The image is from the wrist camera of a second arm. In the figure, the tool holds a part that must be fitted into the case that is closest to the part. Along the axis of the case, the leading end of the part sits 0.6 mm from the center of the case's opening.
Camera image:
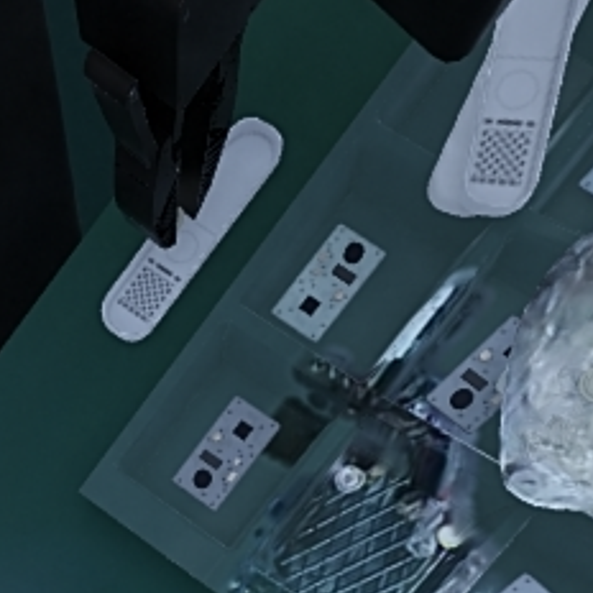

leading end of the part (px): (169, 219)
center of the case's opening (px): (190, 228)
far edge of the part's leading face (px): (170, 204)
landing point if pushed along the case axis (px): (169, 220)
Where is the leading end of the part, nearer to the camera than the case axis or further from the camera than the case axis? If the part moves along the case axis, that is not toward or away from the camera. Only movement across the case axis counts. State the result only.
further
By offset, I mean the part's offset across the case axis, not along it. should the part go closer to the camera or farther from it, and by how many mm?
closer to the camera, 6.1 mm
